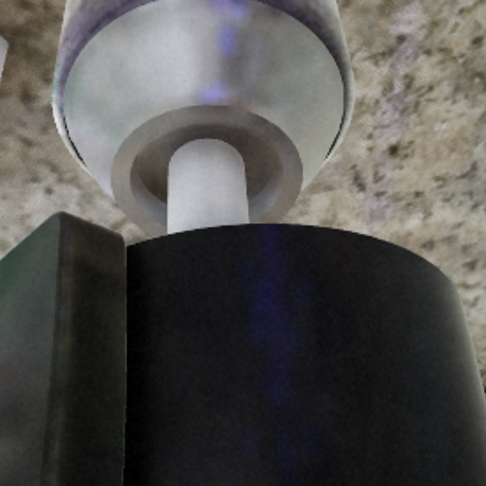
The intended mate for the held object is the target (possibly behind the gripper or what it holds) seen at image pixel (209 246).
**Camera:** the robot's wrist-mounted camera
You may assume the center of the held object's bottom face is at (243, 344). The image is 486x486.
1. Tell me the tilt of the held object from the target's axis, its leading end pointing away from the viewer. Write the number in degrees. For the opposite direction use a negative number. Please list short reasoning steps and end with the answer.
If it were straight, the held object would be seen about 53° from end-on
It's seen about 64° from end-on
Its back end leans 64 - 53 = 11° away from the viewer, so its leading end points toward the viewer
Answer: -11
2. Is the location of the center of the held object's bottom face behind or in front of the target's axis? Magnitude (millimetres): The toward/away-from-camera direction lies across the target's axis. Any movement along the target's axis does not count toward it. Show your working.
Leading end at (243, 344), target at (209, 246)
Gap along the axis ≈ 23.9 mm
Pushed straight on, it lands at (234, 202)
Its miss has a component of 42.8 px toward the viewer
Scale that way ≈ 4.96 px/mm
Offset = 42.8 / 4.96 = 8.6 mm
Answer: 8.6 mm in front
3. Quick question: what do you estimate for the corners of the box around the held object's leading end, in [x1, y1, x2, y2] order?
[23, 221, 464, 428]
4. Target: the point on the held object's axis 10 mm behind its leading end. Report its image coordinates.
(249, 425)
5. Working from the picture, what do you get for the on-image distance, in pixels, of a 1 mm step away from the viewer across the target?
4.7
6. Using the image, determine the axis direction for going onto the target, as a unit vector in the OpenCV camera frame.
[-0.03, -0.67, 0.74]
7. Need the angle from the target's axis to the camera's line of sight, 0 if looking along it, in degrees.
47
